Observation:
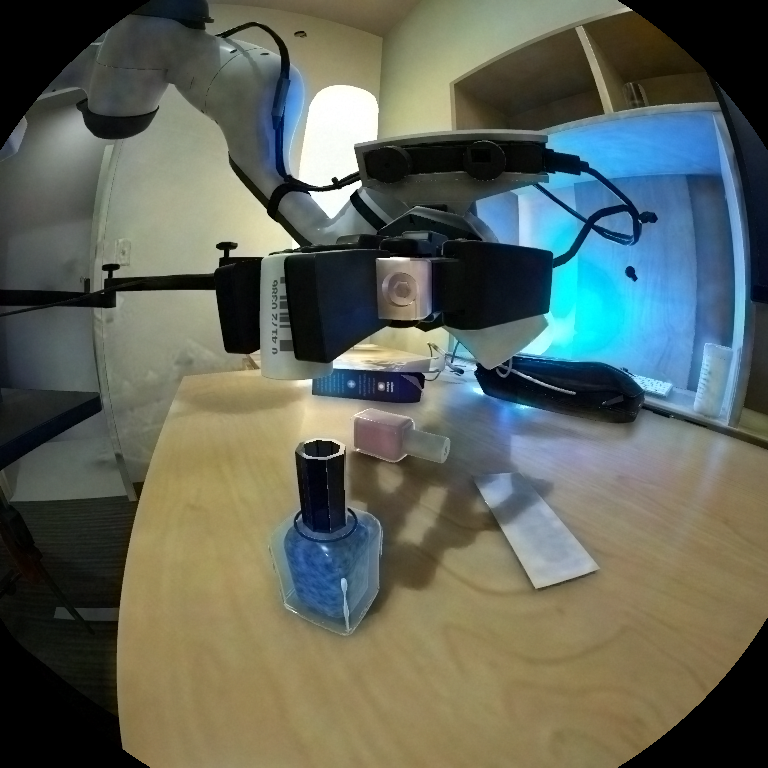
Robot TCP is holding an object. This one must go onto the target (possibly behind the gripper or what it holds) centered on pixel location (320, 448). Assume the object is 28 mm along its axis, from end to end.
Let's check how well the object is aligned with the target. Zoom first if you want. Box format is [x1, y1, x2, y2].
[210, 310, 390, 490]
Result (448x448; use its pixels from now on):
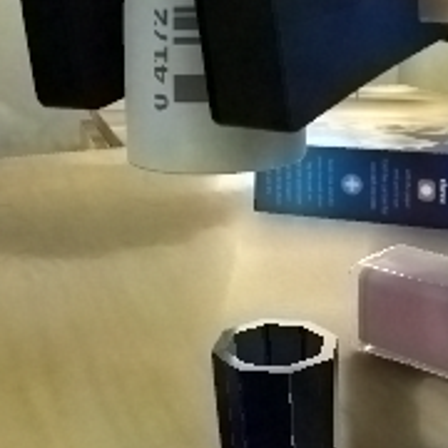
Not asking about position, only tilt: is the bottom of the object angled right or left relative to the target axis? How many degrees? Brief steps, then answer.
Bottom at (216, 155)
10 mm back along its center line: (214, 53)
If it were straight, that would be at (215, 53)
The difference has a component of 0.7 px left
At about 10.3 px/mm, that's 0.7 / 10.3 = 0.1 mm
Its upper end leans asin(0.1 / 10) = 1° that way, so its bottom points right
Answer: Right, 1°
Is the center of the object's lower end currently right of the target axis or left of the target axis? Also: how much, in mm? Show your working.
Bottom at (216, 155), target at (275, 344)
Gap along the axis ≈ 20.1 mm
Pushed straight on, it lands at (226, 342)
Its miss has a component of 49.0 px left
Scale that way ≈ 9.41 px/mm
Offset = 49.0 / 9.41 = 5.2 mm
Answer: Left, 5.2 mm
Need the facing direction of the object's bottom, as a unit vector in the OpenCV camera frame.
[-0.03, 0.97, 0.24]
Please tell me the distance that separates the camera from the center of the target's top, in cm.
8.2 cm
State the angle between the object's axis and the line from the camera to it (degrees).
78°
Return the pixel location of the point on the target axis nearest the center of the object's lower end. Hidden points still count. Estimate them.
(269, 155)
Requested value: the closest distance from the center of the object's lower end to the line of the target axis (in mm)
5.3 mm
